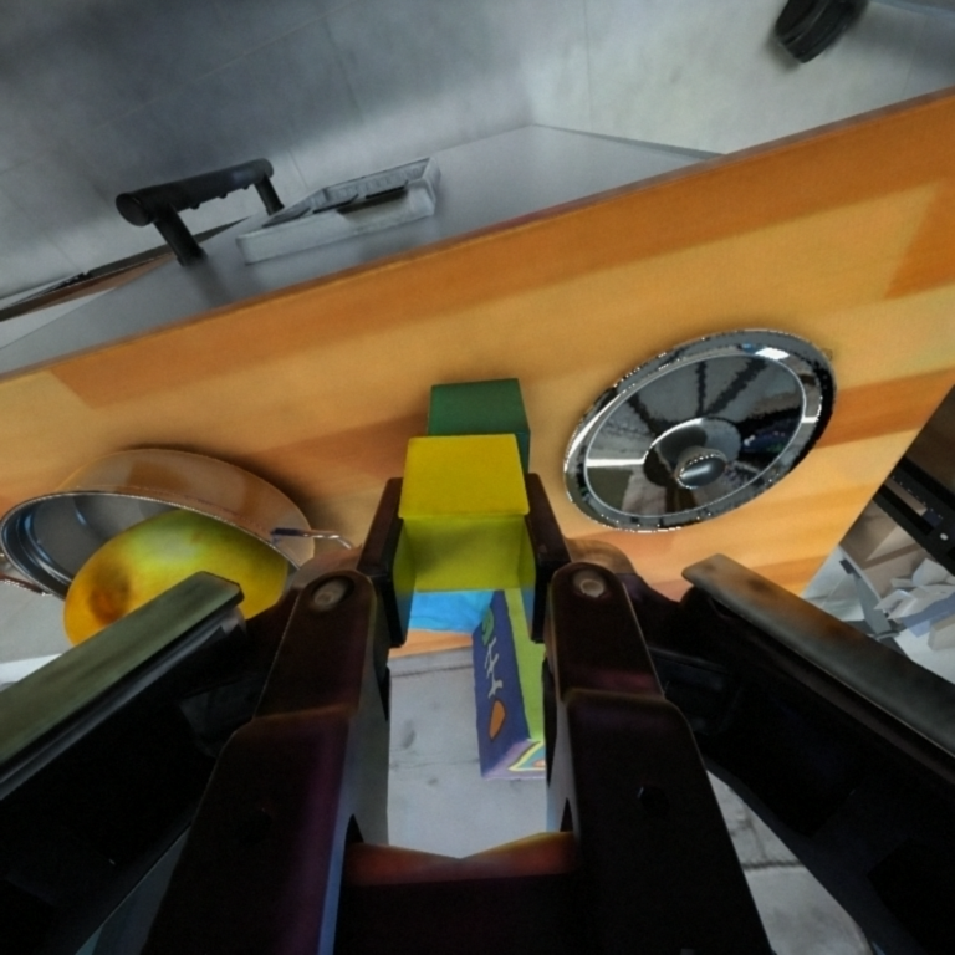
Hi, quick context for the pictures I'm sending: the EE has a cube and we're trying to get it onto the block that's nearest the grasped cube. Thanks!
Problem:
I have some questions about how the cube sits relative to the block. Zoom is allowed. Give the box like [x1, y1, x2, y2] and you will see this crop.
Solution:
[350, 380, 610, 640]
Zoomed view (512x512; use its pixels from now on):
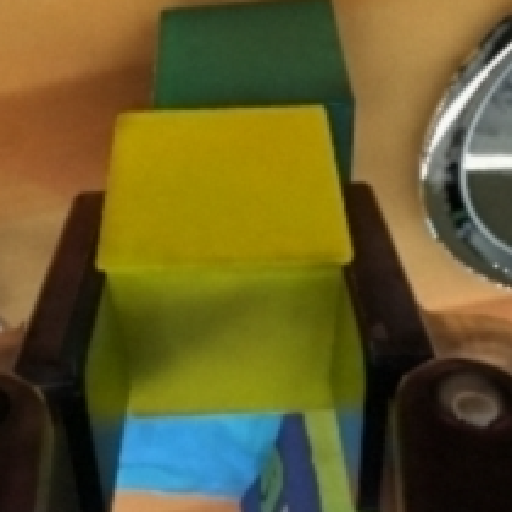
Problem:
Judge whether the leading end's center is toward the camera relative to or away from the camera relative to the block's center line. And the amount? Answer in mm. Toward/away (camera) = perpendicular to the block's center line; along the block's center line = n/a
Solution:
0.9 mm toward
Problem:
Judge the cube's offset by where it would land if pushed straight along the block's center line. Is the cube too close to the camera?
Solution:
Yes.
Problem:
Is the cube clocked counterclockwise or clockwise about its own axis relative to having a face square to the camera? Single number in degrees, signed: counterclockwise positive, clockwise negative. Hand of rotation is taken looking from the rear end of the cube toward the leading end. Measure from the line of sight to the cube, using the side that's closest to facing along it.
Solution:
+1
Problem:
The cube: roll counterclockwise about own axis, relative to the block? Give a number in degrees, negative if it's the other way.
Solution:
-3
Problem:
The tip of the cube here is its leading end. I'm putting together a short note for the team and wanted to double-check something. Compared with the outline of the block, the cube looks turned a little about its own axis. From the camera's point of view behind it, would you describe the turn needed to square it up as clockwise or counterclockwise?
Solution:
Counterclockwise
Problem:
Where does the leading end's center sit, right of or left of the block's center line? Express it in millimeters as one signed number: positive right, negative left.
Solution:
-5.0
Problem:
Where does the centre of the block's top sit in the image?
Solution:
(257, 185)
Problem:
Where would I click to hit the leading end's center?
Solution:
(225, 189)
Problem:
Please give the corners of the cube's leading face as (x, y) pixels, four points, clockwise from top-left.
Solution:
(116, 109), (325, 102), (315, 255), (142, 261)
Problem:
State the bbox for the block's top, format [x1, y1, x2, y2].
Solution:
[147, 99, 357, 256]
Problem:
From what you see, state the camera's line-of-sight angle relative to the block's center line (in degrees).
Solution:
44
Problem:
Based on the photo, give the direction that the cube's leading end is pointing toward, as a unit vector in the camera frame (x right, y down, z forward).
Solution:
[-0.04, -0.68, 0.73]
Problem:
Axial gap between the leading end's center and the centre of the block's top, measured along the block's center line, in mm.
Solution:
1.5 mm
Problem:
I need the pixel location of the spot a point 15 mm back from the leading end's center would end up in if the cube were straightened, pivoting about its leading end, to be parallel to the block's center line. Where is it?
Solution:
(227, 266)
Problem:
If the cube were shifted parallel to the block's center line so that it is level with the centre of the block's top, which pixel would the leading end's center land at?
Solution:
(225, 182)
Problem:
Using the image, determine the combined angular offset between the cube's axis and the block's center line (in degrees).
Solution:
1
